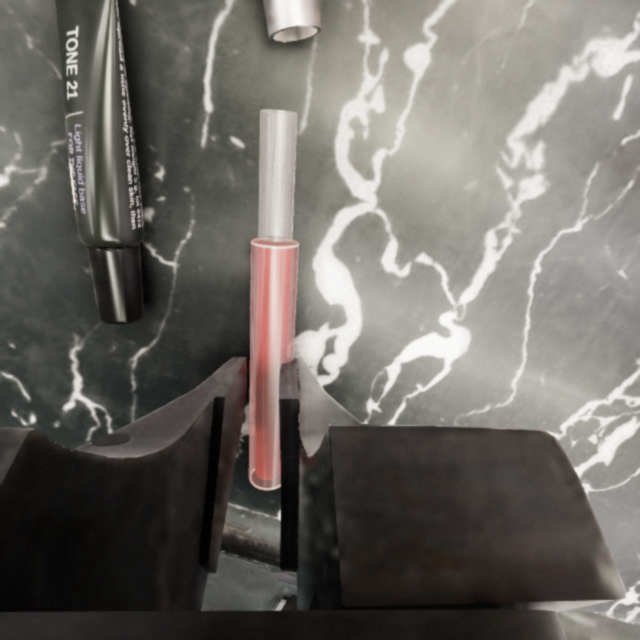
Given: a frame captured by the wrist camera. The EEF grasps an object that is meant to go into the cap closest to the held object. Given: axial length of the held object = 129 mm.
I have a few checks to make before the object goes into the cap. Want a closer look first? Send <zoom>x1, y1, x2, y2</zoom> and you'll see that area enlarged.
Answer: <zoom>130, 0, 440, 310</zoom>
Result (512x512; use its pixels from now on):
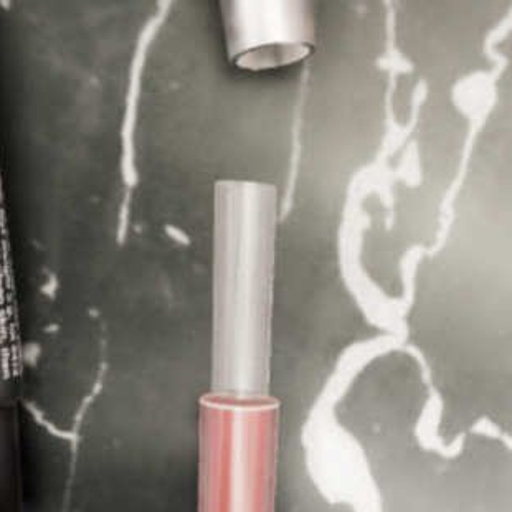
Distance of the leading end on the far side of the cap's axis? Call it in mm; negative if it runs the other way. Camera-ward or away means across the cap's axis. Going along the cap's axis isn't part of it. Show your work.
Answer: Leading end at (246, 184), cap at (273, 56)
Gap along the axis ≈ 17.4 mm
Pushed straight in, it lands at (226, 67)
Its miss has a component of 2.8 px to the far side
Scale that way ≈ 1.75 px/mm
Offset = 2.8 / 1.75 = 1.6 mm
So: 1.6
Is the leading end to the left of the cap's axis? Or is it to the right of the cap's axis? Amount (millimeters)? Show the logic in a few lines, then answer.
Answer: Leading end at (246, 184), cap at (273, 56)
Gap along the axis ≈ 17.4 mm
Pushed straight in, it lands at (226, 67)
Its miss has a component of 47.3 px left
Scale that way ≈ 6.2 px/mm
Offset = 47.3 / 6.2 = 7.6 mm
So: 7.6 mm left
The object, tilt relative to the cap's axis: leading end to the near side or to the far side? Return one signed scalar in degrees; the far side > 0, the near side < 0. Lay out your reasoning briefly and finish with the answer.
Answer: If it were straight, the object would be seen about 84° from end-on
It's seen about 84° from end-on
Its back end leans 84 - 84 = 0°
So: 0
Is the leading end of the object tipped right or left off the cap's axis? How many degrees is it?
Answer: 12 degrees right
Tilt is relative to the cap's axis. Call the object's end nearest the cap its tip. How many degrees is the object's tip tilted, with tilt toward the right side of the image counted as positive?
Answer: 12°
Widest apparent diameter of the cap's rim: 74 px
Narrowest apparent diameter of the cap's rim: 21 px
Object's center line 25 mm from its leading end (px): (241, 335)
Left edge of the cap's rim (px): (236, 62)
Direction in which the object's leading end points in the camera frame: [0.07, -0.93, -0.35]
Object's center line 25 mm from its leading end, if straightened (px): (270, 334)
